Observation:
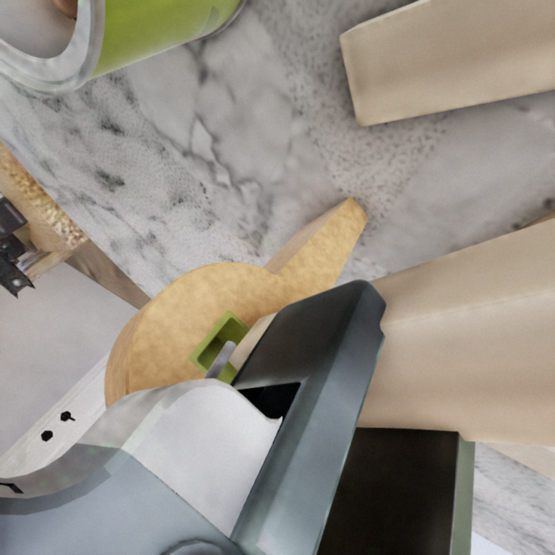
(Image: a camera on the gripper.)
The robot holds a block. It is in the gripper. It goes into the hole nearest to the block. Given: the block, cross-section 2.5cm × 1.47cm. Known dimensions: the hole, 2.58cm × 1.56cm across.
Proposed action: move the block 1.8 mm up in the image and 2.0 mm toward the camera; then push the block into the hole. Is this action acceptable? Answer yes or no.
No. Tilt the block's rear end 5° toward the camera, pivoting on its leading end. Twist it 3° counterclockwise, as seen from its rear end. Then make that move, and guide it straight in.
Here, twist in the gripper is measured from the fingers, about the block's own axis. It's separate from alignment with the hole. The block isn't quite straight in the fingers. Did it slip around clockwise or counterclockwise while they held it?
It slipped around clockwise, 2 degrees.
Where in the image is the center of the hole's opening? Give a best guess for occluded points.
x=247, y=368
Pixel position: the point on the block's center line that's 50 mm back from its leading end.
x=482, y=345
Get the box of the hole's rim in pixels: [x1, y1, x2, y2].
[195, 316, 292, 423]
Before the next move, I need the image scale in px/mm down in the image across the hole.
3.8
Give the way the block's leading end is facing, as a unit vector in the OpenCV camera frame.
[-0.61, 0.28, 0.74]
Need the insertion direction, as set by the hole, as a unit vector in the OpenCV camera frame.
[-0.55, 0.28, 0.79]
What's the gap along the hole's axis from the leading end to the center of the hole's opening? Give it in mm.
10.3 mm
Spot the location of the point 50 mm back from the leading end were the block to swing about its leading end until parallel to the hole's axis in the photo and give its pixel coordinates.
x=469, y=351
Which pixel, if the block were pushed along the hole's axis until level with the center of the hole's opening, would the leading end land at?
x=254, y=374
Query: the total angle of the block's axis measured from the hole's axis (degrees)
5°
